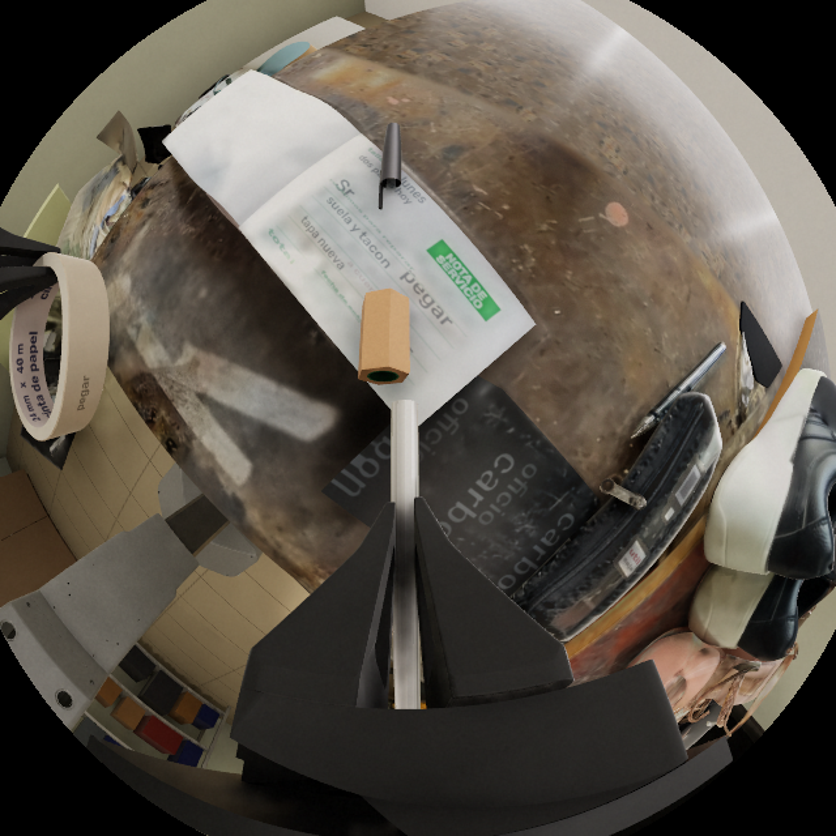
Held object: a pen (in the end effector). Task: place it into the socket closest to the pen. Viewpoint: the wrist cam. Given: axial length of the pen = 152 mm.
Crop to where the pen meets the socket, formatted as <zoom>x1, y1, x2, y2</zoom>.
<zoom>330, 330, 480, 480</zoom>
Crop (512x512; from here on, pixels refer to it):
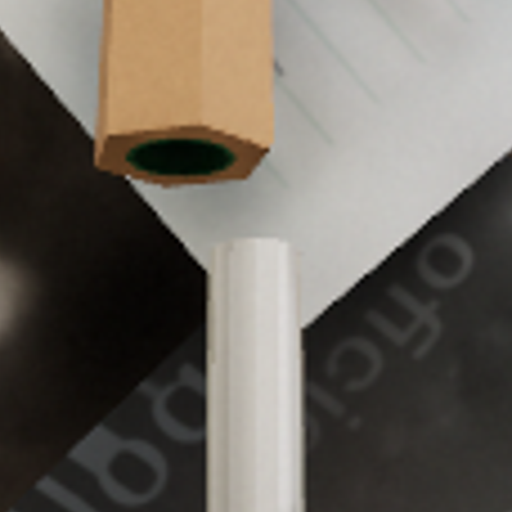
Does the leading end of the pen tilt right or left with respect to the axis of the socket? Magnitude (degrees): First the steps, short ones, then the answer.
Leading end at (255, 251)
20 mm back along its center line: (255, 432)
If it were straight, that would be at (256, 432)
The difference has a component of 1.5 px left
At about 9.37 px/mm, that's 1.5 / 9.37 = 0.2 mm
Its back end leans asin(0.2 / 20) = 1° that way, so its leading end points right
Final answer: 1 degree right
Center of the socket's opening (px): (180, 158)
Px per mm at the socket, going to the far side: 3.0
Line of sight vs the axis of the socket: 69 degrees
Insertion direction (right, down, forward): [-0.01, -0.97, 0.23]
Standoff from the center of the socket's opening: 11.9 mm
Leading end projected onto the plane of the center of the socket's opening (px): (255, 151)
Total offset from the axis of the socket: 8.9 mm
